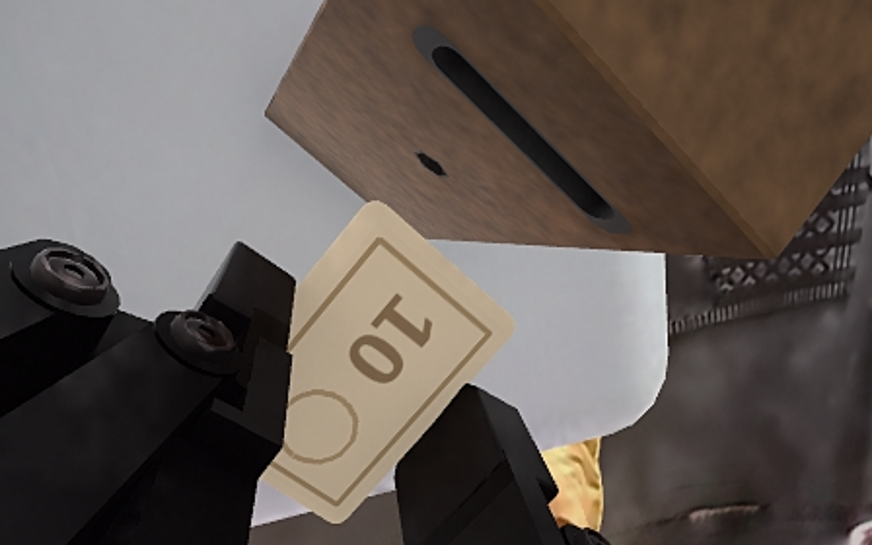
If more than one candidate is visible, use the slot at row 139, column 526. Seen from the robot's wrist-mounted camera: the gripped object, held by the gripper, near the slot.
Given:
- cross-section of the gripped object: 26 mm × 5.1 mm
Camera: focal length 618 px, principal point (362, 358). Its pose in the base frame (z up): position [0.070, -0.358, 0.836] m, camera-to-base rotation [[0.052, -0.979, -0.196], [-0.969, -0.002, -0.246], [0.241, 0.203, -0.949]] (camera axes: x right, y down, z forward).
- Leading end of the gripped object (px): (450, 261)
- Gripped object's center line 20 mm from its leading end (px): (349, 380)
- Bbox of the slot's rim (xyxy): [433, 46, 614, 219]
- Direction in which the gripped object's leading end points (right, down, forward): [0.64, -0.75, -0.16]
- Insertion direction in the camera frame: [0.60, -0.80, -0.02]
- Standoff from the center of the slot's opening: 12.9 mm
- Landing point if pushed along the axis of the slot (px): (512, 179)
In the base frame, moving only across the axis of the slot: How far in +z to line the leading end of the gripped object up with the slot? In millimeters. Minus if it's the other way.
10.9
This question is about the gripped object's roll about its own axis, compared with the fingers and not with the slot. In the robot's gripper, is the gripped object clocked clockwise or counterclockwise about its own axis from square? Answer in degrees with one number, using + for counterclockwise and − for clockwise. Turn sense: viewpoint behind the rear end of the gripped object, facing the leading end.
-1
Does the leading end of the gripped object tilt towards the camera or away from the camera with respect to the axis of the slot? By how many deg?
Towards, 8 degrees
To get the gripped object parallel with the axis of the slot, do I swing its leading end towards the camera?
No
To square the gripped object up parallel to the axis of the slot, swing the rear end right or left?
Right
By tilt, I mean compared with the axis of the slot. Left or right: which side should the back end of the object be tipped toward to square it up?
Right
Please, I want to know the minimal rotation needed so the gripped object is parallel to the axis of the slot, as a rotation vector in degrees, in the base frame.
[5, 7, 1]
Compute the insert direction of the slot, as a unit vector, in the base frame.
[0.82, -0.58, 0.00]
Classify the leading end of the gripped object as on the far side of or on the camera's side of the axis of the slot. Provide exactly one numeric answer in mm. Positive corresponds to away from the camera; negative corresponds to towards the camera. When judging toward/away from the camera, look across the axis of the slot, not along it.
12.1
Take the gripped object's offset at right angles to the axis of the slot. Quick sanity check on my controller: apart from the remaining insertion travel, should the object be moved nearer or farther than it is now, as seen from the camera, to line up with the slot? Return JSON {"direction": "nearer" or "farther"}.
{"direction": "nearer"}
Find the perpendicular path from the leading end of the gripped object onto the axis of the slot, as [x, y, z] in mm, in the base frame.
[3.1, 4.4, 10.9]
